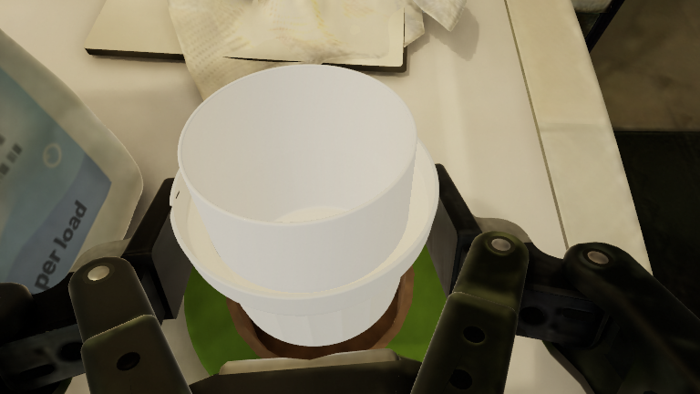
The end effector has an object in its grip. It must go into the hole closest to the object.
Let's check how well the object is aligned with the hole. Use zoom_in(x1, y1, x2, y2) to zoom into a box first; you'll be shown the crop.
zoom_in(110, 44, 460, 394)
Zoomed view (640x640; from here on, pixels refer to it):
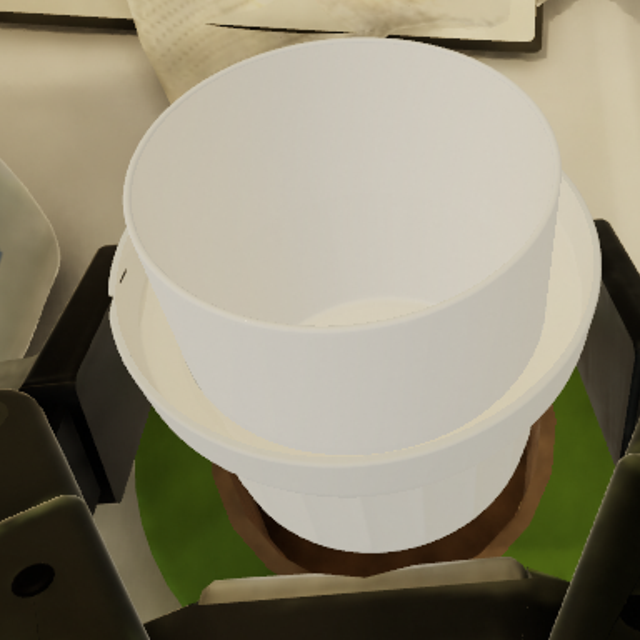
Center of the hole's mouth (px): (383, 421)
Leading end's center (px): (381, 411)
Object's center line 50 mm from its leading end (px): (355, 237)
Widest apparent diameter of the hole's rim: 317 px
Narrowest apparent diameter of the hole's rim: 303 px
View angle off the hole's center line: 18°
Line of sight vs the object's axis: 31°
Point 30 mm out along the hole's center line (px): (373, 367)
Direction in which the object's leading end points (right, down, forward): [0.02, 0.65, 0.76]
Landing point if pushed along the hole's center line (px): (382, 421)
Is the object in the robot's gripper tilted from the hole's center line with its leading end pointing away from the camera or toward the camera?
Toward
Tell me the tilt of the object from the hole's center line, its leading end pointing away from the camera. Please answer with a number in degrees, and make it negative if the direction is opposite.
-12
